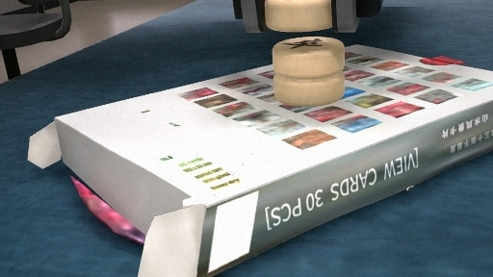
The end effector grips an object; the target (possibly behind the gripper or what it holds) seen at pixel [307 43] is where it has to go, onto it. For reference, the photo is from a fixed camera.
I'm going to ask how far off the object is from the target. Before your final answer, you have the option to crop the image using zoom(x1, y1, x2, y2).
zoom(220, 0, 380, 160)
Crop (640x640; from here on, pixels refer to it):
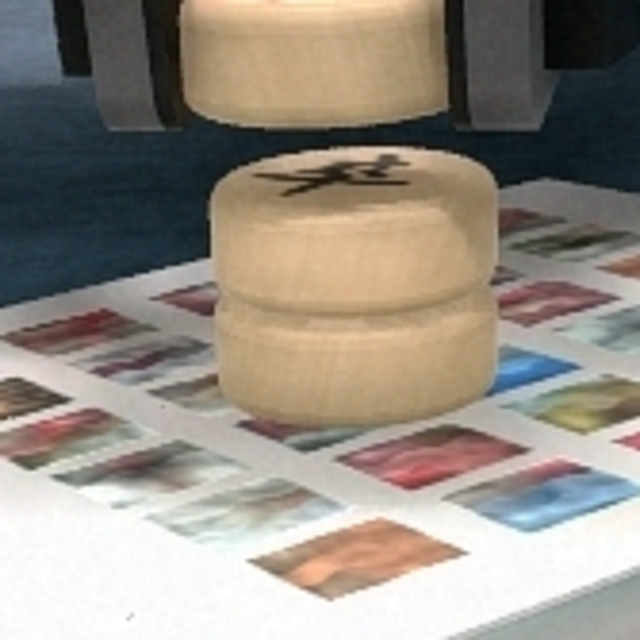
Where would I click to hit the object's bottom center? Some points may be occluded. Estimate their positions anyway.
[332, 101]
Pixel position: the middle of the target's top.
[351, 174]
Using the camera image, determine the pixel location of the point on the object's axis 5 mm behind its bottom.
[330, 41]
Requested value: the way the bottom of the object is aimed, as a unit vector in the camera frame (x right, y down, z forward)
[0.07, 0.92, 0.38]
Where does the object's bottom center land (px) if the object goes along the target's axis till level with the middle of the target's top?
[335, 190]
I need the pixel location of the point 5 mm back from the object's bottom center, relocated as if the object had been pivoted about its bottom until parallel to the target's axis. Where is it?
[330, 41]
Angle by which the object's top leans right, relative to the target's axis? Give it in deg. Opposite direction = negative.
0
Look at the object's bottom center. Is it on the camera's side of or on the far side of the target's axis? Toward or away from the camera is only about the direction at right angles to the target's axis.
Camera's side
